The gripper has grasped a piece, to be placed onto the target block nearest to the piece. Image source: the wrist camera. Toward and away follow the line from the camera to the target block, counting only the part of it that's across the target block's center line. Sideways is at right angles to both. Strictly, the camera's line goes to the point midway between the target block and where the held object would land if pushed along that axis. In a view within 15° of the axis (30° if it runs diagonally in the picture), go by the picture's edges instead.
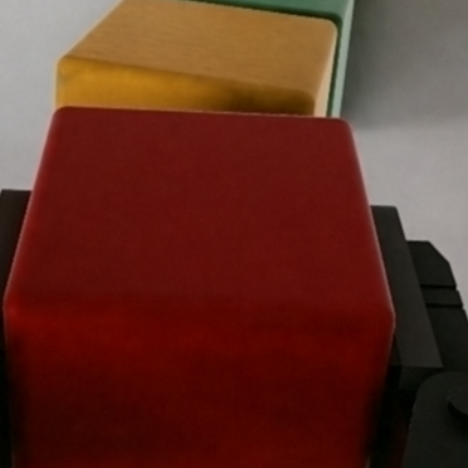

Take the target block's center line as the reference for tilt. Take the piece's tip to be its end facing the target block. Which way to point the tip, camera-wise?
Away from the camera.
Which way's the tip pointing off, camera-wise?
Toward the camera.
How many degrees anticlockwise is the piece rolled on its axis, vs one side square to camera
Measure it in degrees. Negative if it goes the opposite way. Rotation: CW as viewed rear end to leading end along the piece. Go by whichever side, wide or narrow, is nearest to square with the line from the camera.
-2
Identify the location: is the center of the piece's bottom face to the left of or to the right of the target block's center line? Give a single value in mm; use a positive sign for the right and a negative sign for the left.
6.2
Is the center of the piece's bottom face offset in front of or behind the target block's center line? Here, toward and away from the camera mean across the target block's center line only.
In front
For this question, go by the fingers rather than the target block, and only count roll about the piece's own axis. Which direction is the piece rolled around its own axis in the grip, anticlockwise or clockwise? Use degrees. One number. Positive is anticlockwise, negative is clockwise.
0
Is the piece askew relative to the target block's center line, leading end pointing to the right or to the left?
Left
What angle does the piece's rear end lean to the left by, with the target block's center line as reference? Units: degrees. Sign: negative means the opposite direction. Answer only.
-14
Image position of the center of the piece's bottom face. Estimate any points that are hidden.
[196, 227]
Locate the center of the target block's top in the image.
[171, 197]
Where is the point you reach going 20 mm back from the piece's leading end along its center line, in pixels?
[194, 308]
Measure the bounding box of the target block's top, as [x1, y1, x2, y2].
[47, 59, 313, 328]
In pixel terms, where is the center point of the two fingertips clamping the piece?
[195, 262]
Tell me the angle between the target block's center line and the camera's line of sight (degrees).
30
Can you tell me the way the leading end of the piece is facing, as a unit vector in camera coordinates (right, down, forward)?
[0.01, -0.49, 0.87]
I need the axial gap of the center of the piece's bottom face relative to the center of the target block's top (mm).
14.6
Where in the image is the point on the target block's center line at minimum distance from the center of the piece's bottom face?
[151, 235]
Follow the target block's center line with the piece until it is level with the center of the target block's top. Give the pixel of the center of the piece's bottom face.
[213, 190]
